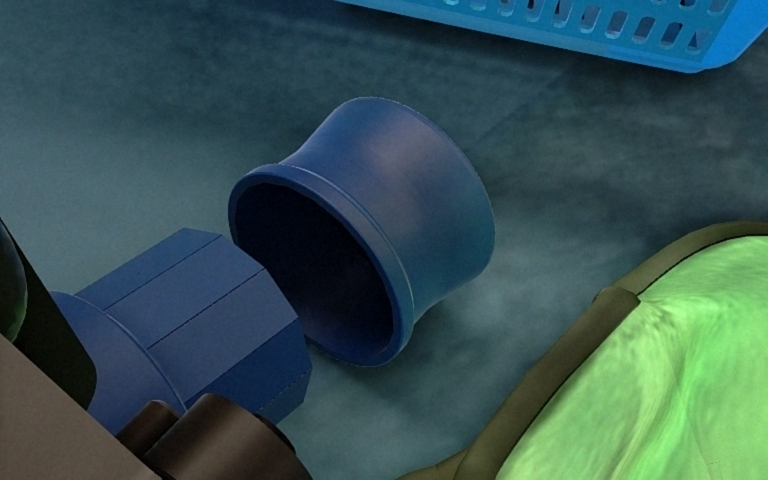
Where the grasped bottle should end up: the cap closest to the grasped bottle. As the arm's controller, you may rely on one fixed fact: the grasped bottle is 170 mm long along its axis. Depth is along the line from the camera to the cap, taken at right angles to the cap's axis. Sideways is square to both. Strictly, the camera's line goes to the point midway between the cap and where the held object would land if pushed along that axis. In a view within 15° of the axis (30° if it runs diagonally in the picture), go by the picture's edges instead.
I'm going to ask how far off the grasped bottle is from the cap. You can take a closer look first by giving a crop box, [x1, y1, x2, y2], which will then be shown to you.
[60, 10, 530, 480]
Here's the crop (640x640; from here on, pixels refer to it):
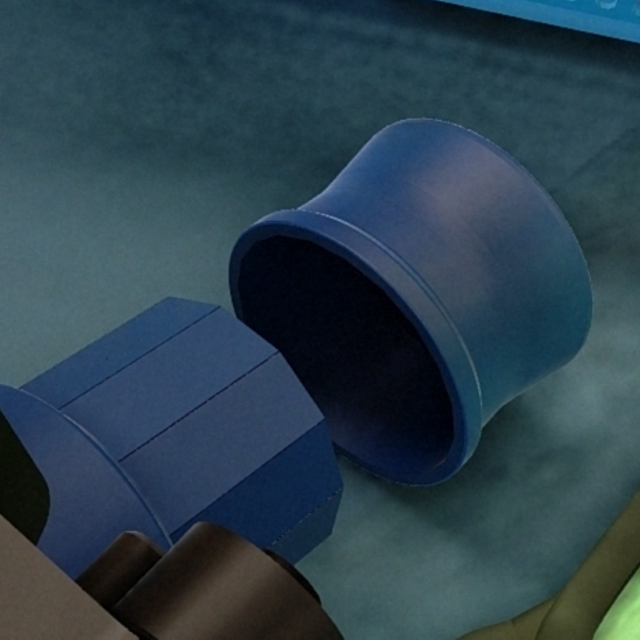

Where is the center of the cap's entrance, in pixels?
(342, 359)

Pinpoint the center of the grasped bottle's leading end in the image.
(232, 426)

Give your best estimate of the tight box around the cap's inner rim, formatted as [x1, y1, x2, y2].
[239, 236, 454, 474]

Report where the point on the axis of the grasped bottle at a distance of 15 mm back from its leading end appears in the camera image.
(155, 480)

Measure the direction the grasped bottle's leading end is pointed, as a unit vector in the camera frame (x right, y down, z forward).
[0.61, -0.45, 0.65]

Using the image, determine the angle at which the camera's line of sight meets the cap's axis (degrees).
60.8

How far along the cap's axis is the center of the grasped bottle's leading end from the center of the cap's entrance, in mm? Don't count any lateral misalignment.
20.0 mm

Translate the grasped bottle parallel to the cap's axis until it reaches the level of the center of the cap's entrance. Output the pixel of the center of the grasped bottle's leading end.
(327, 347)

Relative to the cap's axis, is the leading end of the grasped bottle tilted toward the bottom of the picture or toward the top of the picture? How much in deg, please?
3.7° down

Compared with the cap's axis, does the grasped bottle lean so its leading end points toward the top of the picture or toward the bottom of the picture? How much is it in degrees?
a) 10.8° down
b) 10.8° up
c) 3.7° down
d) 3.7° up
c

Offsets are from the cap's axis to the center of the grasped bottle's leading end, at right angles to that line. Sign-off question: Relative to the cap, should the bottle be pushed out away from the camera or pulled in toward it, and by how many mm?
In toward the camera, 1.3 mm

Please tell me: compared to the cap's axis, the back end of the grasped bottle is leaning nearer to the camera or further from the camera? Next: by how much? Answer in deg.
7.6° nearer

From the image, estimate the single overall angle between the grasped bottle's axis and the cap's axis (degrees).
8.4
